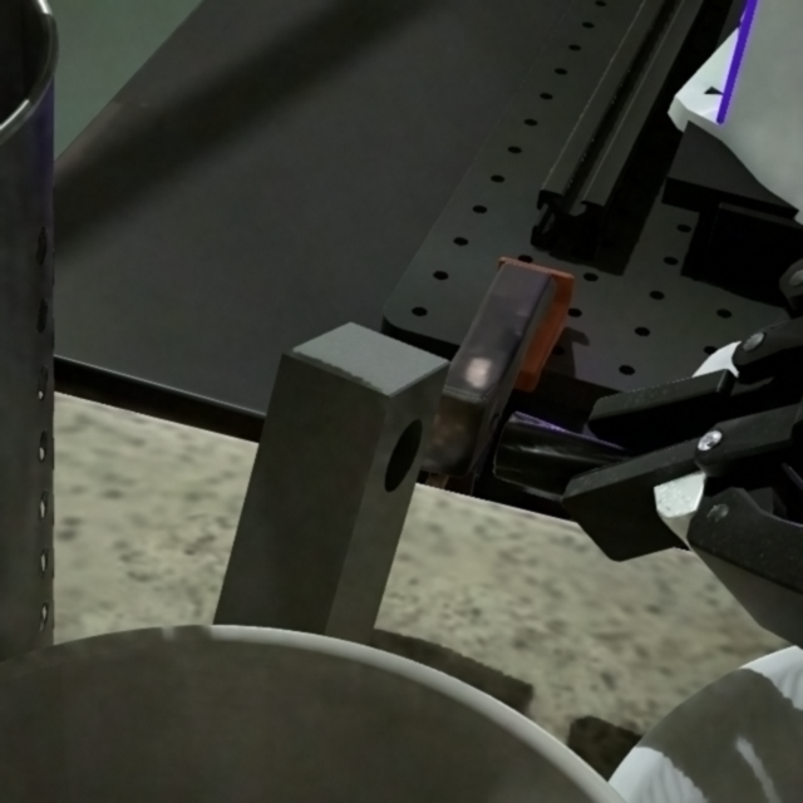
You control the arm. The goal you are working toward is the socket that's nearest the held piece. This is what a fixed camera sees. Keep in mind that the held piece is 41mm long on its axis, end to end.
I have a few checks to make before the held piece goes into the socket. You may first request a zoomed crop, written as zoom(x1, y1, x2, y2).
zoom(300, 250, 600, 550)
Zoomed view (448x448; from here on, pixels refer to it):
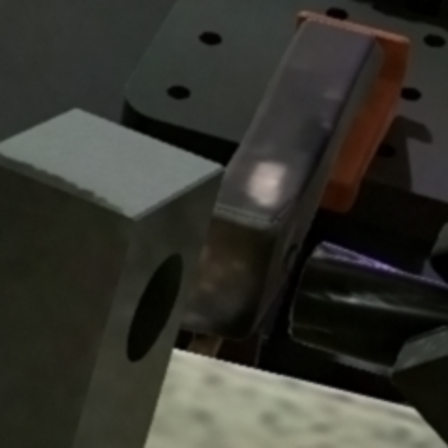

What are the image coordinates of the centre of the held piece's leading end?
(303,288)

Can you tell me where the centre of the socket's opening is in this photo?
(155,307)

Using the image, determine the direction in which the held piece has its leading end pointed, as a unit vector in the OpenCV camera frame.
[-0.92, -0.31, 0.22]

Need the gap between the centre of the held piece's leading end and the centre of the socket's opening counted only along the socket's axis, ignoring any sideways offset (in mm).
19 mm

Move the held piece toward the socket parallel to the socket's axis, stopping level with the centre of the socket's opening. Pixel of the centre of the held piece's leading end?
(188,242)

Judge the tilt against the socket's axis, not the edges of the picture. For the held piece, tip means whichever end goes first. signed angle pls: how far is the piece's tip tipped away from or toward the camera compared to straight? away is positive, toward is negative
-4°

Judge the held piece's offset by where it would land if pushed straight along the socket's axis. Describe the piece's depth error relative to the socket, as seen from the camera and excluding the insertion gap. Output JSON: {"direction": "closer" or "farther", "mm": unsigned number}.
{"direction": "farther", "mm": 4}

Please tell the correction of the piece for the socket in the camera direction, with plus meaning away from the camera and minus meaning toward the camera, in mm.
-4 mm

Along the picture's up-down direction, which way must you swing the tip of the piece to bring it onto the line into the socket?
Upward

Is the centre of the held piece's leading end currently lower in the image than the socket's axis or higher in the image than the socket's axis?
higher

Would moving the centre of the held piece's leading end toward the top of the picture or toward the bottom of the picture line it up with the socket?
down
